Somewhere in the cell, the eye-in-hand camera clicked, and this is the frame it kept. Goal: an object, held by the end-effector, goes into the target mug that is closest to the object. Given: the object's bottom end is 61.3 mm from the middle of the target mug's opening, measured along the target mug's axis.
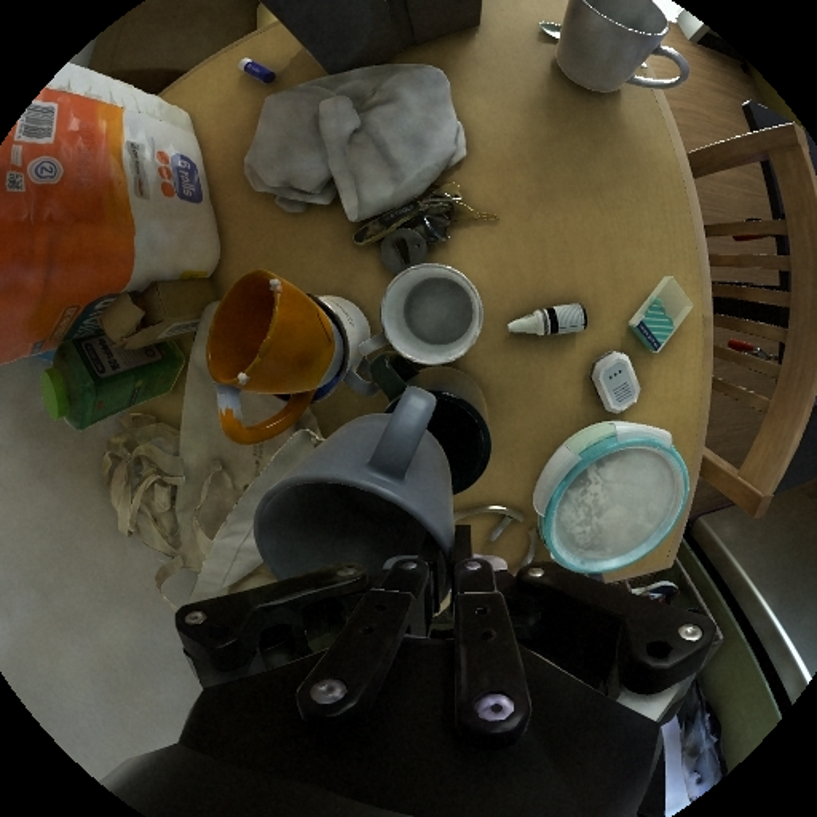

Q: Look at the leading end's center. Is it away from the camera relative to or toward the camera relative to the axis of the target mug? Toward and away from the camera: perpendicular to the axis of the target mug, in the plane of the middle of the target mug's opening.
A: toward
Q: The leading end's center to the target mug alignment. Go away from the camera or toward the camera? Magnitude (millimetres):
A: away, 6.9 mm
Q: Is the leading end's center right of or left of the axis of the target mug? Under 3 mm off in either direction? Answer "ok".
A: left
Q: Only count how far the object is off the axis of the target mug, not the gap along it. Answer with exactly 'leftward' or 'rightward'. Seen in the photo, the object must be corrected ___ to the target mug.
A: rightward
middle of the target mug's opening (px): (431, 449)
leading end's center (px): (387, 469)
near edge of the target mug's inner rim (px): (449, 399)
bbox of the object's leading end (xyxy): [330, 412, 448, 517]
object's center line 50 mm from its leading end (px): (366, 518)
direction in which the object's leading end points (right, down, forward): [0.15, -0.33, 0.93]
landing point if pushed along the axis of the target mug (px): (405, 431)
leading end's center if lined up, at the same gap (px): (421, 490)
